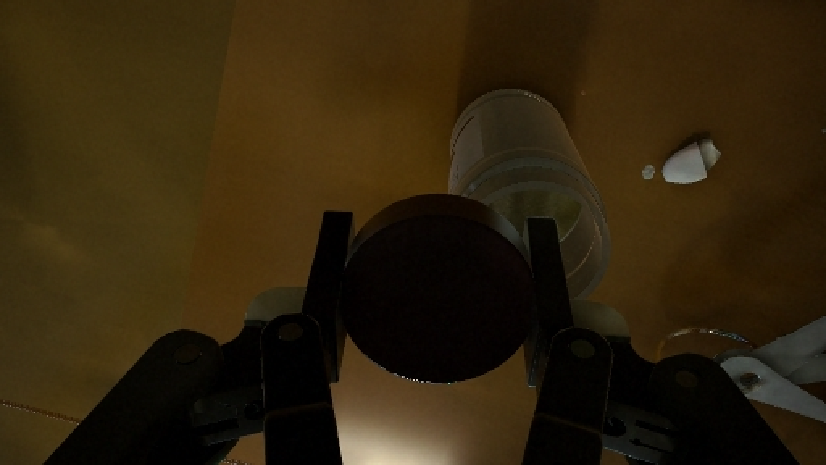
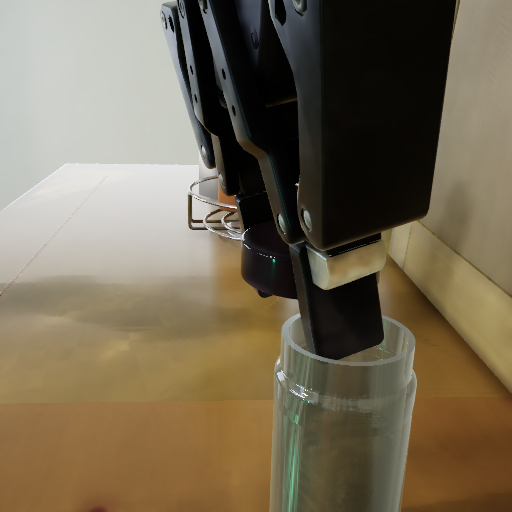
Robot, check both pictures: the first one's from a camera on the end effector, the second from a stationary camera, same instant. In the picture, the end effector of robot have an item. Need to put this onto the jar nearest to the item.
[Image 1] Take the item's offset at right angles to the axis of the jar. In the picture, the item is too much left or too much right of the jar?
Too much left
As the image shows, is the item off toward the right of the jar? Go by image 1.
No
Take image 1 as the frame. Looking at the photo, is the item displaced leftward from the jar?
Yes
